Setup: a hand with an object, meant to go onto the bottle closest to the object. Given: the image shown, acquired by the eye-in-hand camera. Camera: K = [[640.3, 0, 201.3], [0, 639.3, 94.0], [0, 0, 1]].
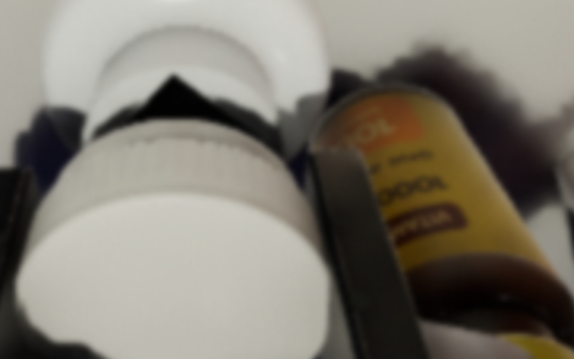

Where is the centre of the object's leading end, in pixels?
(176, 224)
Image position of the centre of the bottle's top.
(182, 155)
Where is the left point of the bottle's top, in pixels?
(80, 150)
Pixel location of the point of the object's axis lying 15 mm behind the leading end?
(175, 308)
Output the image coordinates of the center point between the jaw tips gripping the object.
(175, 203)
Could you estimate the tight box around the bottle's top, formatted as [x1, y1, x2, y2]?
[83, 67, 283, 230]
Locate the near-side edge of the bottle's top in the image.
(186, 65)
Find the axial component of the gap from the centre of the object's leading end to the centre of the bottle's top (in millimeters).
12.6 mm
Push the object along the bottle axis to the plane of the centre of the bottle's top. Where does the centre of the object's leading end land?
(178, 170)
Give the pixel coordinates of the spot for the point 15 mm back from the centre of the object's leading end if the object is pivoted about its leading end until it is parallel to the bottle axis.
(172, 307)
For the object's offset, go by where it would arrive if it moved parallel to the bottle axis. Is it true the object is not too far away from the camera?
No
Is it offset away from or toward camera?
Away
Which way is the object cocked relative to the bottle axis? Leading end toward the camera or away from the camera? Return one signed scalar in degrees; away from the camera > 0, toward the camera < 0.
-1
